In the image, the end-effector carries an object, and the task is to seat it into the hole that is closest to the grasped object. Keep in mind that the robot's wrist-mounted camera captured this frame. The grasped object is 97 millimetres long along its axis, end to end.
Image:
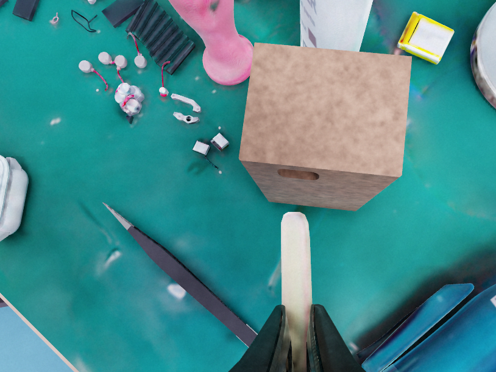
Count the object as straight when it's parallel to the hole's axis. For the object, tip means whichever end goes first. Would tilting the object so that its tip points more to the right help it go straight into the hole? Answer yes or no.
yes
